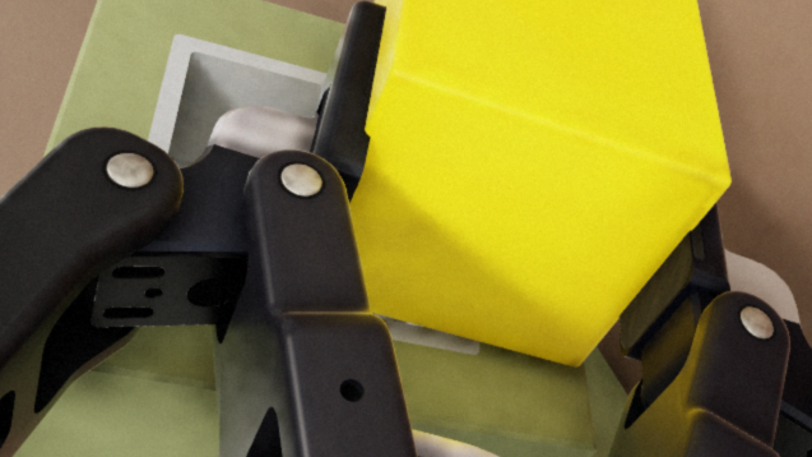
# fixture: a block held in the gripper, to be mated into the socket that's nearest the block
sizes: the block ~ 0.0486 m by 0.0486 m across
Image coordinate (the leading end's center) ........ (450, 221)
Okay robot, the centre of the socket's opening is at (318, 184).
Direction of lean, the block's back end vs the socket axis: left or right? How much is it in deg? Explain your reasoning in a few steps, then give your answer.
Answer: Leading end at (450, 221)
30 mm back along its center line: (517, 104)
If it were straight, that would be at (520, 104)
The difference has a component of 2.7 px left
At about 6.31 px/mm, that's 2.7 / 6.31 = 0.4 mm
Its back end leans asin(0.4 / 30) = 1° that way, so its leading end points right
Final answer: 1 degree left

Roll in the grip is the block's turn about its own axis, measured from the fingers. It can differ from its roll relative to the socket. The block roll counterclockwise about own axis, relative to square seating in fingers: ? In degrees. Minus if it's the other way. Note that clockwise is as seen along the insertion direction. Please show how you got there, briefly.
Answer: Across its leading end, its midline runs from (318, 182) to (574, 258)
Square in the fingers, that would run from (318, 179) to (575, 260)
So it's rolled about 1° counterclockwise
Final answer: +1

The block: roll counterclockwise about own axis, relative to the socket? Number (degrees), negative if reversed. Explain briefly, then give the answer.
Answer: Across its leading end, its midline runs from (318, 182) to (574, 258)
Matched to the socket, that would run from (316, 192) to (574, 248)
So it's rolled about 6° clockwise
Final answer: -6

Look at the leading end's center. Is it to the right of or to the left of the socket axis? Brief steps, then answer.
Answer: Leading end at (450, 221), socket at (318, 184)
Gap along the axis ≈ 1.8 mm
Pushed straight in, it lands at (447, 227)
Its miss has a component of 134.3 px right
Scale that way ≈ 5.7 px/mm
Offset = 134.3 / 5.7 = 23.6 mm
Final answer: right

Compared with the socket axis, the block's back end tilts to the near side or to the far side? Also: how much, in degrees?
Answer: 1 degree to the near side
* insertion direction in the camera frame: [-0.39, 0.65, 0.65]
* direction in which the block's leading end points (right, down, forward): [-0.38, 0.66, 0.65]
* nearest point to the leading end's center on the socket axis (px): (321, 177)
